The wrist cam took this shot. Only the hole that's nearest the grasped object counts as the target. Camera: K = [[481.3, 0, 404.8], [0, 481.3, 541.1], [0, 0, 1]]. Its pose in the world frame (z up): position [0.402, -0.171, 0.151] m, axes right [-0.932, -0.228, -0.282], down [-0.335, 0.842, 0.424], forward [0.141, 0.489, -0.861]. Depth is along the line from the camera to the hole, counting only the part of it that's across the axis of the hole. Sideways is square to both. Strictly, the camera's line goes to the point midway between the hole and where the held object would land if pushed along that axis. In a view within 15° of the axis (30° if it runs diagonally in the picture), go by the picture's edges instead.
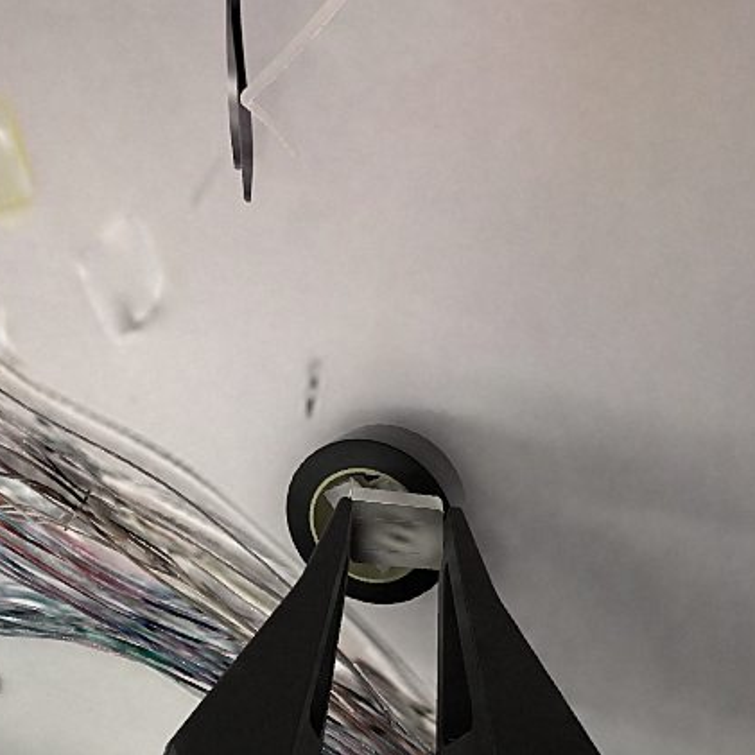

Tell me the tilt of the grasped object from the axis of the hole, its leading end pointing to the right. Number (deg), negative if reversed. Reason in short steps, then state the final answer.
Leading end at [398, 521]
10 mm back along its center line: [398, 539]
If it were straight, that would be at [387, 536]
The difference has a component of 10.1 px to the right
At about 3.61 px/mm, that's 10.1 / 3.61 = 2.8 mm
Its rear end leans asin(2.8 / 10) = 16° that way, so its leading end points to the left
Answer: -16
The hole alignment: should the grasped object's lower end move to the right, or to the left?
Left
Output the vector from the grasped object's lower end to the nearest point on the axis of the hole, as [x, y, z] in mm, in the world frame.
[10.6, 9.1, 0.0]
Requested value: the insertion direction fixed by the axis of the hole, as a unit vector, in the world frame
[0.00, 0.00, -1.00]
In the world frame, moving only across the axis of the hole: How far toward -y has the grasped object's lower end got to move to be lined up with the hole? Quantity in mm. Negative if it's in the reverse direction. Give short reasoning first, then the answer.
Move to the right ≈ -6.3 mm, along [-0.92, 0.39, 0.00]
Move further from the camera ≈ 12.5 mm, along [0.39, 0.92, 0.00]
y: -6.3 × 0.39 + 12.5 × 0.92 = 9.0 mm
Answer: -9.0
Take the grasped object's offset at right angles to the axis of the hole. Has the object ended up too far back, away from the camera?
No
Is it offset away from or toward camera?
Toward
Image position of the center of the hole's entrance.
[366, 528]
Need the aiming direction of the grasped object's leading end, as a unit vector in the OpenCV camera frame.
[-0.01, -0.52, 0.86]
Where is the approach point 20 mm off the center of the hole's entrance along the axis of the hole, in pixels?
[341, 557]
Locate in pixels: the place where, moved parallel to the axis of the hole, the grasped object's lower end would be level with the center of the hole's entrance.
[403, 514]
